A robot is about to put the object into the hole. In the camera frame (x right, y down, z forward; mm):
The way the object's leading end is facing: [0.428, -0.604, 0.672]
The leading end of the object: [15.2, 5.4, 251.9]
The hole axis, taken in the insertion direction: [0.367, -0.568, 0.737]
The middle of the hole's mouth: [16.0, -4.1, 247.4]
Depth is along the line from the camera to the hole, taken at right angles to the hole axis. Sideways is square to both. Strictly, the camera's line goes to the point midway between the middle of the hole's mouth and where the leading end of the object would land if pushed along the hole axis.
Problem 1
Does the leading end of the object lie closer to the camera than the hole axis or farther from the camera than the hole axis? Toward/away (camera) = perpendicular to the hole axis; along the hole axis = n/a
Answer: Farther
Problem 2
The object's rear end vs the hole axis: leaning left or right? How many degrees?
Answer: Left, 2°
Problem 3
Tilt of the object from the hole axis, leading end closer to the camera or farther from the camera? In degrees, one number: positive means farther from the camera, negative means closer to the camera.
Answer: -5
